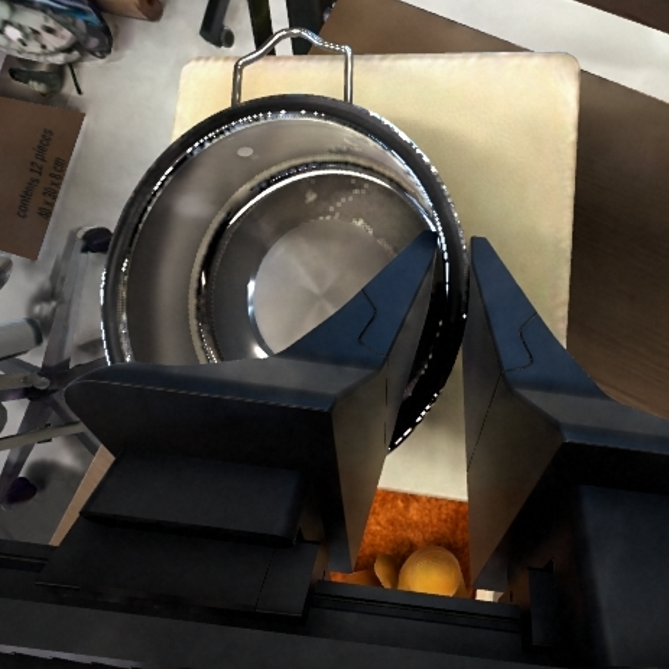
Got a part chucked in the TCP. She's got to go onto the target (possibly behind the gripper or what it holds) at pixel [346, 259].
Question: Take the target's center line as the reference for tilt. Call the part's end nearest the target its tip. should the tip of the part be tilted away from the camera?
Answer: yes
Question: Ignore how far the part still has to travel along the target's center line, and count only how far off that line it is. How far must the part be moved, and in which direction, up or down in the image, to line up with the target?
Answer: 13 mm up
